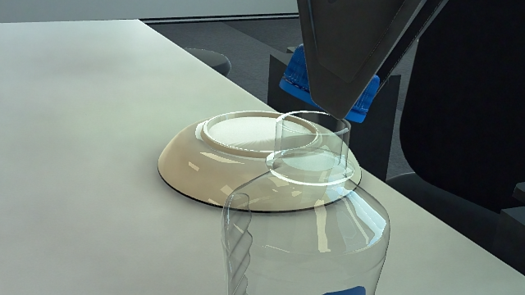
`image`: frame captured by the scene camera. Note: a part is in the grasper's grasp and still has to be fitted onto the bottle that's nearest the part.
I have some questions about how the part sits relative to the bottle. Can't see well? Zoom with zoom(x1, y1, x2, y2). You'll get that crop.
zoom(270, 10, 410, 150)
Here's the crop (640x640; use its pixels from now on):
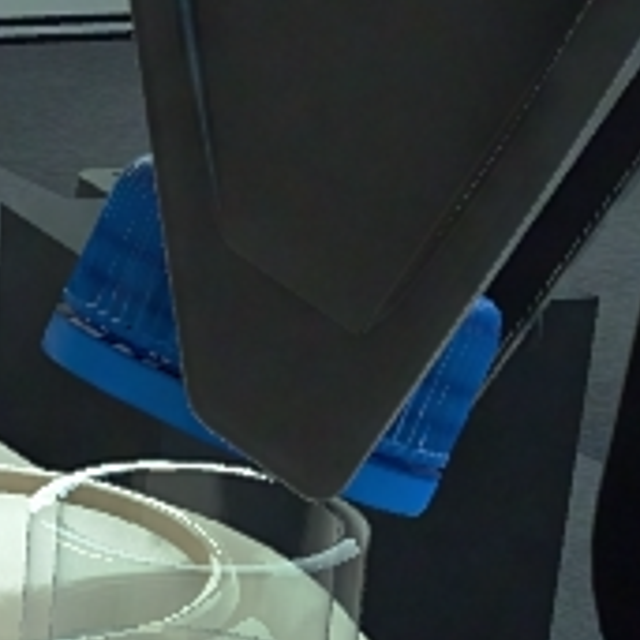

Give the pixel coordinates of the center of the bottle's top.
(199, 513)

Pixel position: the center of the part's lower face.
(231, 427)

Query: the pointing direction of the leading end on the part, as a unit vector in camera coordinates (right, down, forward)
[-0.39, 0.90, 0.21]

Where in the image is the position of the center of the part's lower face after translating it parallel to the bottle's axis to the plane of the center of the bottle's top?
(222, 516)

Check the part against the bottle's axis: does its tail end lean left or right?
Right

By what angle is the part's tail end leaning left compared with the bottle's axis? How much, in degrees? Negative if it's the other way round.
-19

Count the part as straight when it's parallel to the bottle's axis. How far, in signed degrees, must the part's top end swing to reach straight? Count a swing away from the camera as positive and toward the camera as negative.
-11°
